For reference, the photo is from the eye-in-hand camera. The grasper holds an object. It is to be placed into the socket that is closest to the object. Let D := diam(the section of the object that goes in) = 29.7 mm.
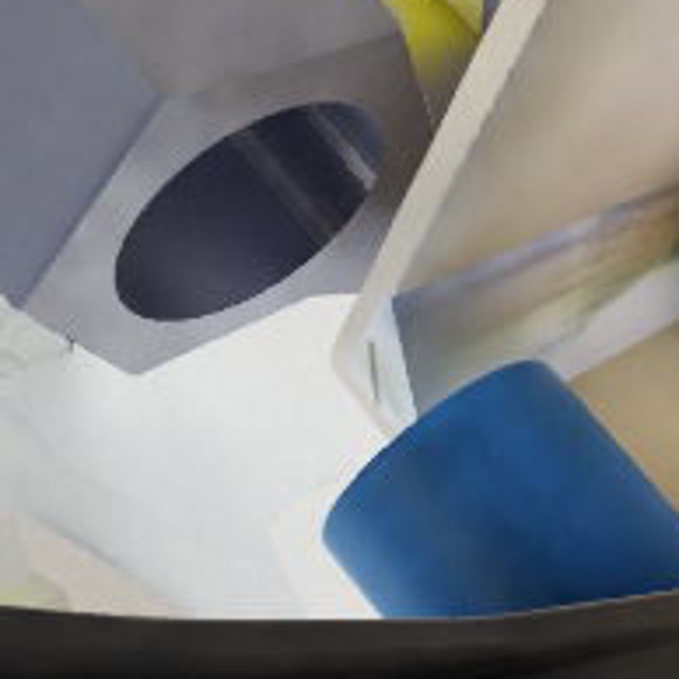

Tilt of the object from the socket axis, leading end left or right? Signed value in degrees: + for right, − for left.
0
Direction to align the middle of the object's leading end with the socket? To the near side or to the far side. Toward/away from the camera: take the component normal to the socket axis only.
far side
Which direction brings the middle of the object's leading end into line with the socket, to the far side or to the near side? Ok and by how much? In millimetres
far side, 2 mm
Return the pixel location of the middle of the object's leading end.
(435, 449)
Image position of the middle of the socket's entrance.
(257, 217)
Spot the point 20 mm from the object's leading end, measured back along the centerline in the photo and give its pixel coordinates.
(558, 598)
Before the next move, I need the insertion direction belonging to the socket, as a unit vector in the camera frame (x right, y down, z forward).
[-0.64, -0.75, 0.15]
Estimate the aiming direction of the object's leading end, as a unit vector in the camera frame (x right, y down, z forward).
[-0.65, -0.75, 0.16]
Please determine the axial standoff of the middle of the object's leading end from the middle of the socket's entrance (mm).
33 mm
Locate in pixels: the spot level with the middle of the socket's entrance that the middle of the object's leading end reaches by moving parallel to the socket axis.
(245, 217)
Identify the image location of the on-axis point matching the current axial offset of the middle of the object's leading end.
(445, 446)
